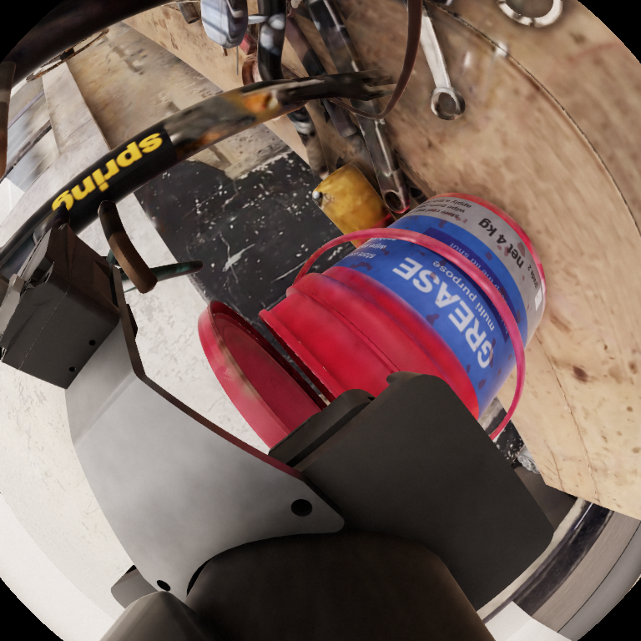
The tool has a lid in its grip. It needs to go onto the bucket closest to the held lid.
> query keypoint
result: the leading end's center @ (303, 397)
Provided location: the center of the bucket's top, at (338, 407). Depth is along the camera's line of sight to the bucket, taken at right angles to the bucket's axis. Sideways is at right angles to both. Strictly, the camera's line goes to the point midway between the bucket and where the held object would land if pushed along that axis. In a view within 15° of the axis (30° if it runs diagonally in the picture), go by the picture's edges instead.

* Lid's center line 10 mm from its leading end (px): (294, 405)
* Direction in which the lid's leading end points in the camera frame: [0.75, -0.66, 0.08]
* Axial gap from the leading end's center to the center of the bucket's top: 0.0152 m
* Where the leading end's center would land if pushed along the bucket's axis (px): (317, 385)

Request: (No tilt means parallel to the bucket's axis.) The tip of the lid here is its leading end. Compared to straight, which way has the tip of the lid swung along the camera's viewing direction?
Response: Toward the camera

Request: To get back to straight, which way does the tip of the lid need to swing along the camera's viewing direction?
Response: Away from the camera
